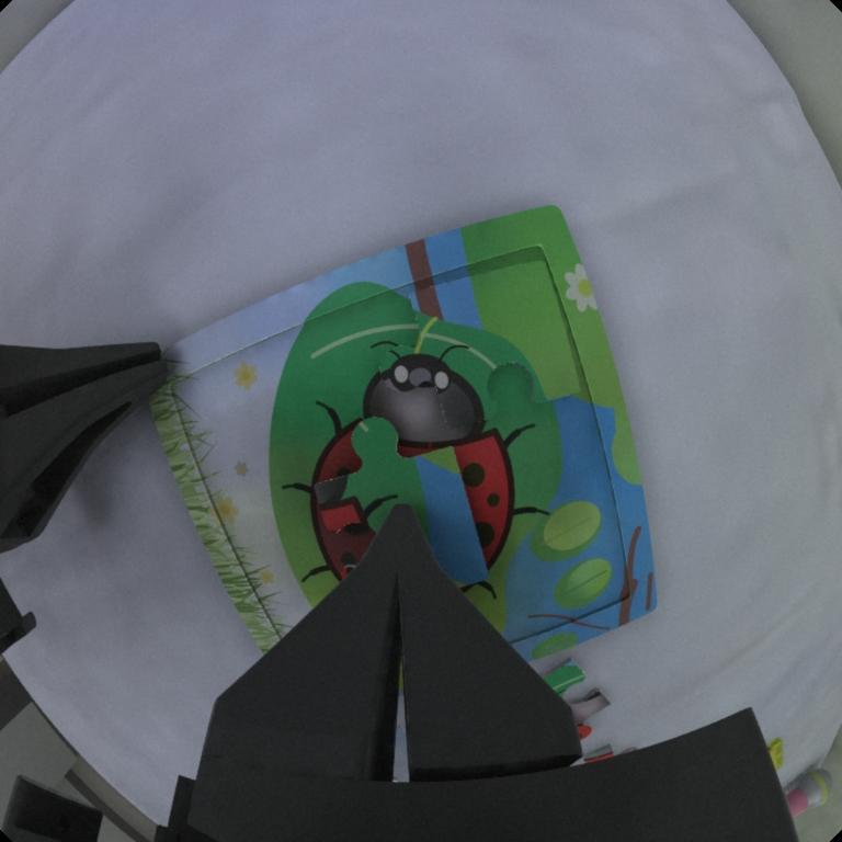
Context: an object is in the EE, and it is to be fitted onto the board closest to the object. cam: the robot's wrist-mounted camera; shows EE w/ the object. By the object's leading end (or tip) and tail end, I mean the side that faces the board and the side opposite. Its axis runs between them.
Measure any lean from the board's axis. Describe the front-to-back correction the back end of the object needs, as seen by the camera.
Leaning away from the camera

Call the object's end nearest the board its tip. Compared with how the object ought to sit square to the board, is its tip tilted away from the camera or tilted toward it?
Away from the camera

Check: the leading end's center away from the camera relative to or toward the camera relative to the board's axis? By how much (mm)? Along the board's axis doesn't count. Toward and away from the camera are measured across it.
Away, 6.1 mm

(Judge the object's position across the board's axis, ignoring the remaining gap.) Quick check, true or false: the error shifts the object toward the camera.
False
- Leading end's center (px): (402, 532)
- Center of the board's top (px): (409, 505)
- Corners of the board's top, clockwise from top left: (170, 383), (539, 244), (629, 594), (311, 686)
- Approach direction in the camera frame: [0.01, -0.13, 0.99]
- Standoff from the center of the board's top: 7.7 mm
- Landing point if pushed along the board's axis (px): (403, 523)
